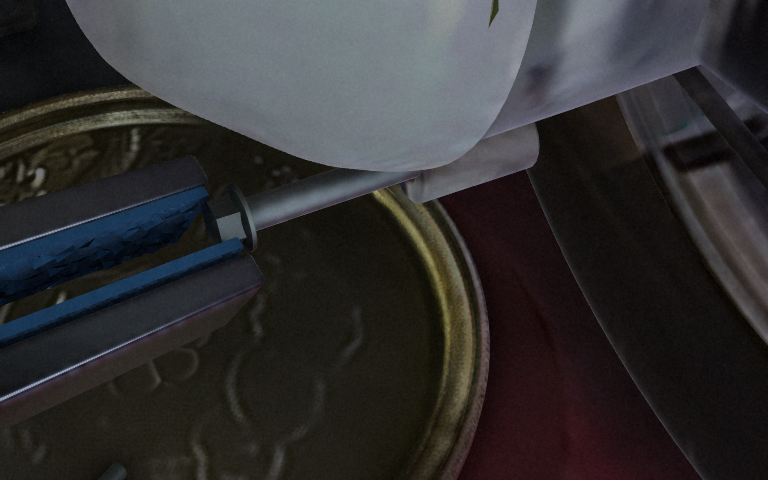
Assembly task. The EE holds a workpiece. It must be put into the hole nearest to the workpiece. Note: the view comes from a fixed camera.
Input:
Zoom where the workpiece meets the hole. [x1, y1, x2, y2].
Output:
[280, 10, 530, 260]
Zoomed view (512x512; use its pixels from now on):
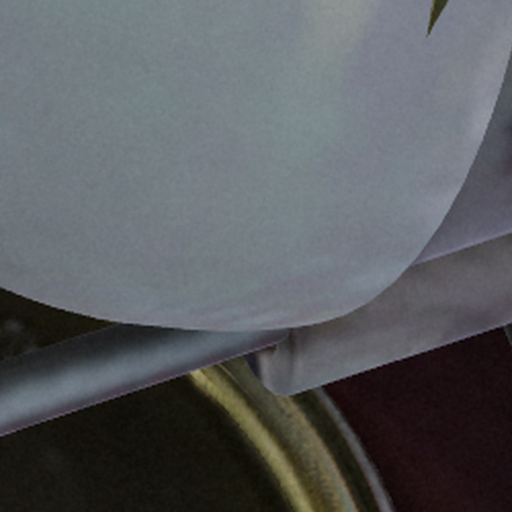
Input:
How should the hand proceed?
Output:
Shift the workpiece 0.7 mm toward the bottom of the picture and 10.6 mm to the far side. Then push it straight in.
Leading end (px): (278,307)
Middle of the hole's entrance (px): (257,322)
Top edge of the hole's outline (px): (246,289)
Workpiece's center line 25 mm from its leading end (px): (23,391)
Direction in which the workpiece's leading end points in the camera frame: [0.88, -0.31, 0.36]
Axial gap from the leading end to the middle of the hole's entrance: 1.9 mm
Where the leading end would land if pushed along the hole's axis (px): (297,301)
